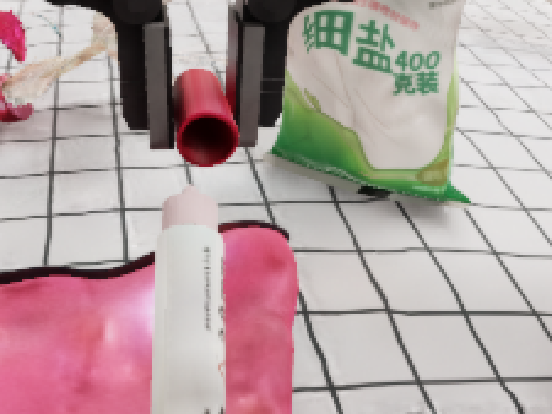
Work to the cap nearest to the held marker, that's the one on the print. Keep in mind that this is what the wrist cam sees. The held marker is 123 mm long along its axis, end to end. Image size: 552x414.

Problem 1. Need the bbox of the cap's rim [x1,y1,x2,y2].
[180, 116, 234, 163]
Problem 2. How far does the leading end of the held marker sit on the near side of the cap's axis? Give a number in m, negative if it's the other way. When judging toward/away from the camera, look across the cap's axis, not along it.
0.0013
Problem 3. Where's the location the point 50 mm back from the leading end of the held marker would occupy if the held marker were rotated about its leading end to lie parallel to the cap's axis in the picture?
(209, 318)
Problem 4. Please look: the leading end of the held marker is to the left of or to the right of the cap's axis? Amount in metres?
left, 0.0060 m
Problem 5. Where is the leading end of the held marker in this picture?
(190, 186)
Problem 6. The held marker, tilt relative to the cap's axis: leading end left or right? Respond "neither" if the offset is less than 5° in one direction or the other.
right
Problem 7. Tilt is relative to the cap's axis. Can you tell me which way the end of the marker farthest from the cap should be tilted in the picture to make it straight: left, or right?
Right
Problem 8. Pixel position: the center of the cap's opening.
(207, 140)
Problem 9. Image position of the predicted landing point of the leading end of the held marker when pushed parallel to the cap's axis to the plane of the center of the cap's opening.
(183, 139)
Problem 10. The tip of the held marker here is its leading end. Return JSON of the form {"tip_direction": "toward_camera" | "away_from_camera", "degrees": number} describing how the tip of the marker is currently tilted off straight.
{"tip_direction": "toward_camera", "degrees": 24.3}
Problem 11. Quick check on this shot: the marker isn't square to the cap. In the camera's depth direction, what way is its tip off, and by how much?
Toward the camera, 24.3°
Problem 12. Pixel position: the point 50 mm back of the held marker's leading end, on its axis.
(188, 384)
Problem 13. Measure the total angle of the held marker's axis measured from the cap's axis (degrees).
25.4°
